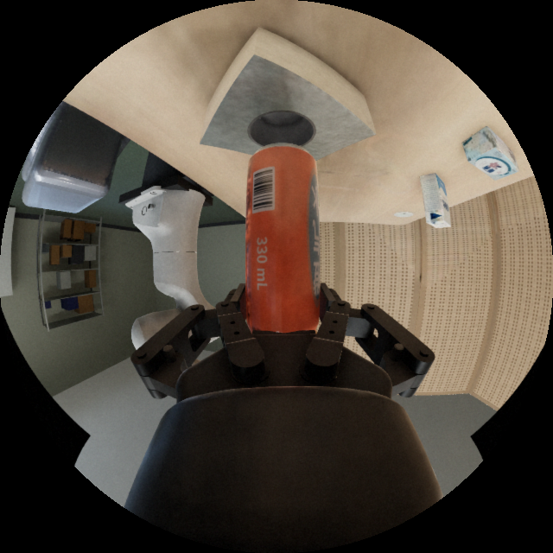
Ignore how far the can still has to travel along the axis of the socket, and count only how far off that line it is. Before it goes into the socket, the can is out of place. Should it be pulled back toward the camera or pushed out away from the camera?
Pushed out
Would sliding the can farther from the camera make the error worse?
No
